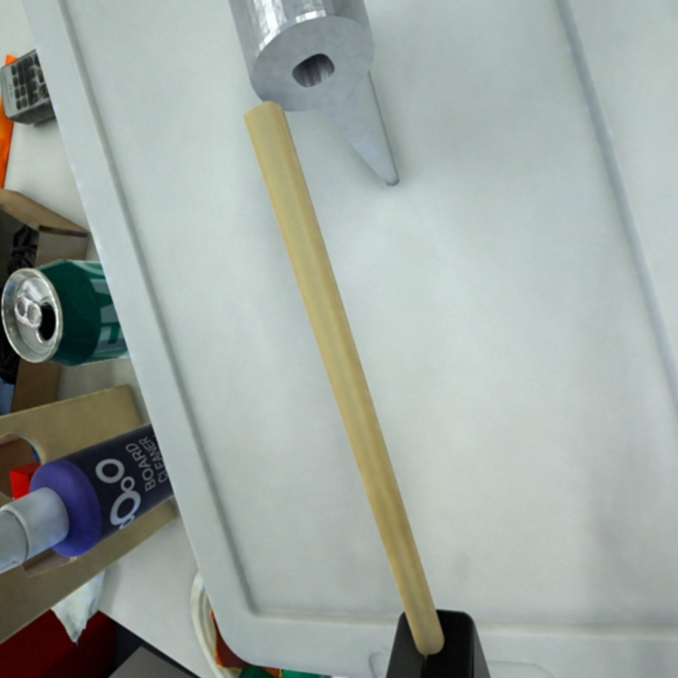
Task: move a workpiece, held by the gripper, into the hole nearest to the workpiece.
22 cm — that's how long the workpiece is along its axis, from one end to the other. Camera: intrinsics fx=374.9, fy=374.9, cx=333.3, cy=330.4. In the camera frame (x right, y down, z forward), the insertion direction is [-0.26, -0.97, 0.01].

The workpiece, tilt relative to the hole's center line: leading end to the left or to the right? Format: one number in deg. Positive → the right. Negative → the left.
-2
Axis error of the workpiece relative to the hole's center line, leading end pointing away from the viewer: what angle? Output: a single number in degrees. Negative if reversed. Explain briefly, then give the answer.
If it were straight, the workpiece would be seen about 58° from end-on
It's seen about 67° from end-on
Its tail end leans 67 - 58 = 9° away from the viewer, so its leading end points toward the viewer
Answer: -9
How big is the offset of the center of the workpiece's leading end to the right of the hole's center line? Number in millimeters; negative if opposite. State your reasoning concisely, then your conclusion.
Leading end at (263, 111), hole at (313, 71)
Gap along the axis ≈ 6.1 mm
Pushed straight in, it lands at (251, 69)
Its miss has a component of 59.3 px to the left
Scale that way ≈ 6.94 px/mm
Offset = 59.3 / 6.94 = 8.5 mm
Answer: -8.5
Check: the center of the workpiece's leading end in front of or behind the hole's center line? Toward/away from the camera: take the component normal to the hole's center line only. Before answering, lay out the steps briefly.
Leading end at (263, 111), hole at (313, 71)
Gap along the axis ≈ 6.1 mm
Pushed straight in, it lands at (251, 69)
Its miss has a component of 20.1 px toward the viewer
Scale that way ≈ 4.92 px/mm
Offset = 20.1 / 4.92 = 4.1 mm
Answer: In front
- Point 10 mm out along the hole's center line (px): (331, 135)
